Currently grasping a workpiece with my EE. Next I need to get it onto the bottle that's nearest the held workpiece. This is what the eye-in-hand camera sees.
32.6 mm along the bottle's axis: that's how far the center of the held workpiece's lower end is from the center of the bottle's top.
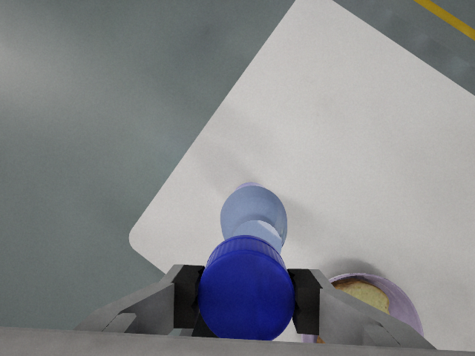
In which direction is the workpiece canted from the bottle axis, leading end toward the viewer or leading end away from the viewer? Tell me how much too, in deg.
1° away

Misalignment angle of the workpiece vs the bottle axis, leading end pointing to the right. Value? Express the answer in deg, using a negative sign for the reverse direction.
0
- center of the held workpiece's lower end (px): (245, 274)
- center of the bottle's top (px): (256, 244)
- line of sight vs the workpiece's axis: 29°
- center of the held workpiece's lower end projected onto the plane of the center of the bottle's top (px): (245, 247)
